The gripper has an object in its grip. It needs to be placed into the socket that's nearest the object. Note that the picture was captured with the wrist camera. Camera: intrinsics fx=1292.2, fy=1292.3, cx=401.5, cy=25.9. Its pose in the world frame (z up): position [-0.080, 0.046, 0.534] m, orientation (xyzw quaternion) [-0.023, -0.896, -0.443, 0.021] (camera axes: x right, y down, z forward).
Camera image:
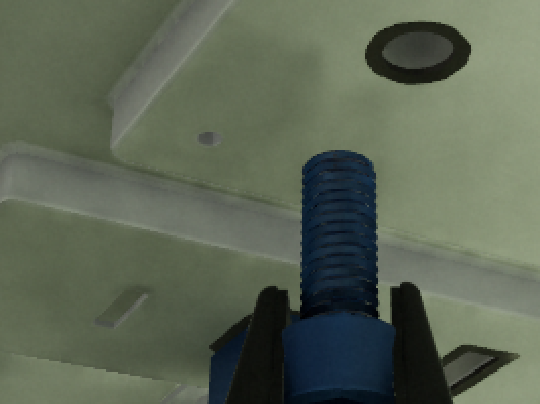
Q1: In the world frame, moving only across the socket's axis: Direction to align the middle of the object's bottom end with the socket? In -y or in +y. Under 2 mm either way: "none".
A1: none
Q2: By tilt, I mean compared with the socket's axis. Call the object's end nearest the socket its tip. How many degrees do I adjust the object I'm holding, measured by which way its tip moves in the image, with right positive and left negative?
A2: -2°
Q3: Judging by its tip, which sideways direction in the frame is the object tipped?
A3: Right
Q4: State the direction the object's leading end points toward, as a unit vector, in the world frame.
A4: [-0.03, -0.02, -1.00]
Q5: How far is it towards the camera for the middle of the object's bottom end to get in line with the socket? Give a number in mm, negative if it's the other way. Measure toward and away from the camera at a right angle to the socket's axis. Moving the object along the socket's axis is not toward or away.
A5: 0.4
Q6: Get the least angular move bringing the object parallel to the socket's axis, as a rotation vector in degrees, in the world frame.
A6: [1, -2, 0]
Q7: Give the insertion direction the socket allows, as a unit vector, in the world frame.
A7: [0.00, 0.00, -1.00]
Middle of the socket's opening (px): [418, 53]
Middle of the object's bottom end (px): [339, 169]
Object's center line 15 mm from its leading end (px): [339, 291]
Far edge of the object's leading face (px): [341, 187]
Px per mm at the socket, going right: 8.3
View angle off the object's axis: 60°
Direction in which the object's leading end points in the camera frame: [-0.03, -0.80, 0.59]
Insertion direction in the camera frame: [-0.06, -0.79, 0.61]
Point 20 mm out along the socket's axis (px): [429, 198]
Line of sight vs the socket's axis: 54°
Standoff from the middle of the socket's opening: 15.3 mm
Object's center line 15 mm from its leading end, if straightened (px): [343, 290]
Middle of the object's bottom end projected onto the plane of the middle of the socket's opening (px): [335, 60]
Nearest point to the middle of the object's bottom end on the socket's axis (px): [426, 162]
